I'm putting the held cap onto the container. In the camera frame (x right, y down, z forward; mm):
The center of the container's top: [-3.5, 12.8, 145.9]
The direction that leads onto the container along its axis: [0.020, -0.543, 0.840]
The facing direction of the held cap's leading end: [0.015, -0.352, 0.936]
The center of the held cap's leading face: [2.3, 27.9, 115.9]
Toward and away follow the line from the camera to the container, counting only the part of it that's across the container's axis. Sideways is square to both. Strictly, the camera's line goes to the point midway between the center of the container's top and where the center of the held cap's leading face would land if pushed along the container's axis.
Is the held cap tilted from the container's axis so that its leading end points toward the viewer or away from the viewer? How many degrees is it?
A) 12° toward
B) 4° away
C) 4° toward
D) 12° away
D
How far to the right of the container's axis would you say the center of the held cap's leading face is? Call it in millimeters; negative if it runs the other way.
6
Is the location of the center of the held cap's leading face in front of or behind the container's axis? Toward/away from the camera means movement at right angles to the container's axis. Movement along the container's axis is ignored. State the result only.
in front
